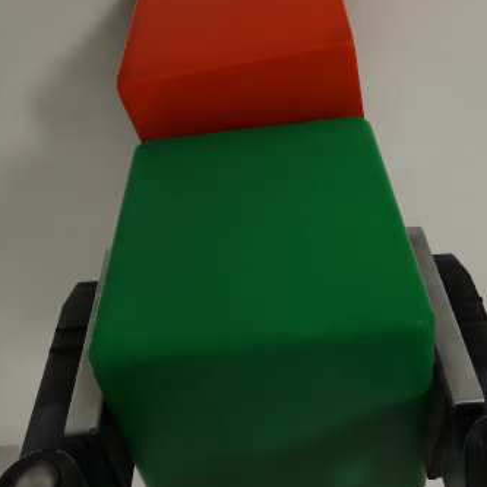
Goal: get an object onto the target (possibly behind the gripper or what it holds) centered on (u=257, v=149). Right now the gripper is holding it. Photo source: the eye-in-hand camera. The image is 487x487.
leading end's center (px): (264, 213)
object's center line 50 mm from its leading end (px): (275, 438)
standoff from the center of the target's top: 6.4 mm
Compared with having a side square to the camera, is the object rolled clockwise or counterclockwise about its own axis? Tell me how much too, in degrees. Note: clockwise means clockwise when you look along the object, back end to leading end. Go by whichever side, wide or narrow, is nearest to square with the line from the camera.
counterclockwise, 4°
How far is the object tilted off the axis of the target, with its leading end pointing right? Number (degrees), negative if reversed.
0
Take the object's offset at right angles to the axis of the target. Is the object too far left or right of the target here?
right
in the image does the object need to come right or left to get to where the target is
left
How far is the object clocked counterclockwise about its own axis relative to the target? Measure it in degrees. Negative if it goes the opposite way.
-5
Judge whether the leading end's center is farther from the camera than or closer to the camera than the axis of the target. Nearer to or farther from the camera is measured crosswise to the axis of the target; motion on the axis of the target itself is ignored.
farther
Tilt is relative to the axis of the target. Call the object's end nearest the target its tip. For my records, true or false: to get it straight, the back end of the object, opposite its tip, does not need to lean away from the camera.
False
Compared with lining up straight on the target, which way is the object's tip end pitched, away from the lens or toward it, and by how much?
Away from the lens, 7°
